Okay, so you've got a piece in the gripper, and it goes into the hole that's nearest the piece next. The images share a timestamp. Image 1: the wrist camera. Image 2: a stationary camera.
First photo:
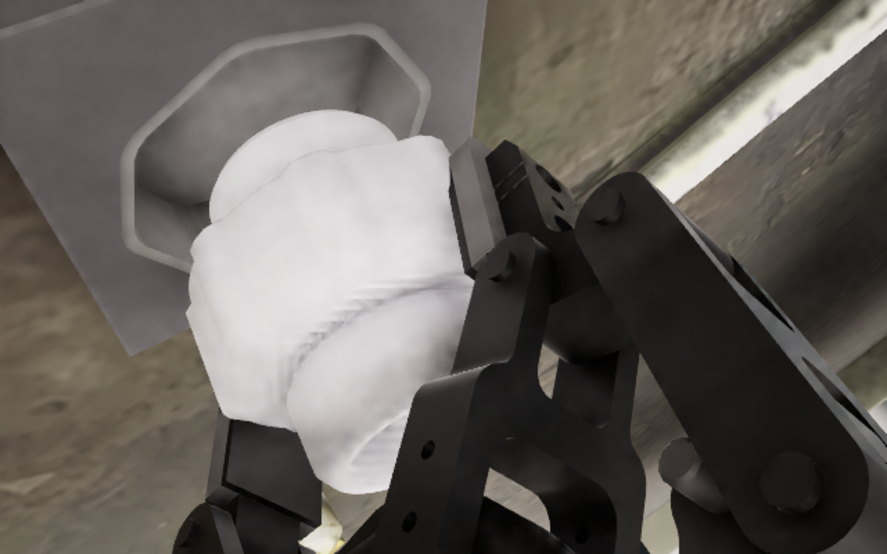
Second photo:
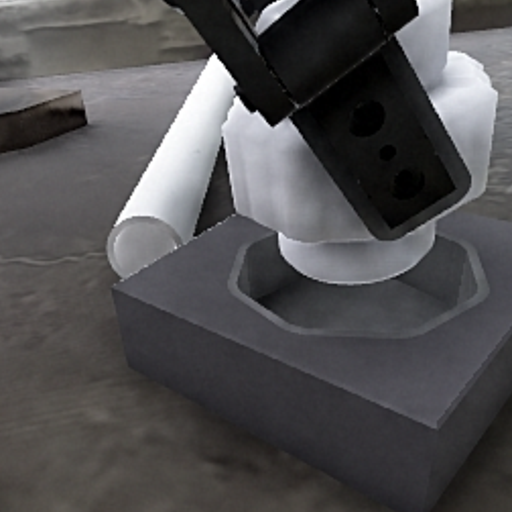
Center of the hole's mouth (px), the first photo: (284, 163)
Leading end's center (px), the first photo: (303, 178)
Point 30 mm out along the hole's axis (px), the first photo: (349, 264)
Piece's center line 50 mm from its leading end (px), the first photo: (398, 368)
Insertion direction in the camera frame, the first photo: [-0.52, -0.74, 0.42]
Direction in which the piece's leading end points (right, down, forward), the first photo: [-0.43, -0.77, 0.47]
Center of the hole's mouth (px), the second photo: (351, 266)
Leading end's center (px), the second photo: (354, 245)
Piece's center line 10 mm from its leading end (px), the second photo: (353, 215)
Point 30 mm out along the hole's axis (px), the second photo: (356, 167)
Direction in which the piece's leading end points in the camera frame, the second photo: [0.20, 0.77, 0.61]
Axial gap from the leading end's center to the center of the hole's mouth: 6.0 mm
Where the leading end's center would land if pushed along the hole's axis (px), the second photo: (353, 263)
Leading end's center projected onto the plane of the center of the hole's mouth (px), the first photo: (291, 159)

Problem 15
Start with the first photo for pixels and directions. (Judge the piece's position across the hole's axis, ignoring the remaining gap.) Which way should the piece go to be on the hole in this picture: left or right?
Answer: left

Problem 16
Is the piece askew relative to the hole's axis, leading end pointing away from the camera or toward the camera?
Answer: Away

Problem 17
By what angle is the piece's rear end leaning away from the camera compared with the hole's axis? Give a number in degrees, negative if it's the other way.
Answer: -3

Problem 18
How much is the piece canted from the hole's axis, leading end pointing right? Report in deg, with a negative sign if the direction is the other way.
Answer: 5

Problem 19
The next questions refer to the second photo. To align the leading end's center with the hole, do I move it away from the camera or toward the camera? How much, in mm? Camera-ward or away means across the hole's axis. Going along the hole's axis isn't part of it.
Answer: Toward, 1.7 mm

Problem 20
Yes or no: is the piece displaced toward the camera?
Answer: No

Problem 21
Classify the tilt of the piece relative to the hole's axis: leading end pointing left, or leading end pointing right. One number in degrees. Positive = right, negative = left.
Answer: 4
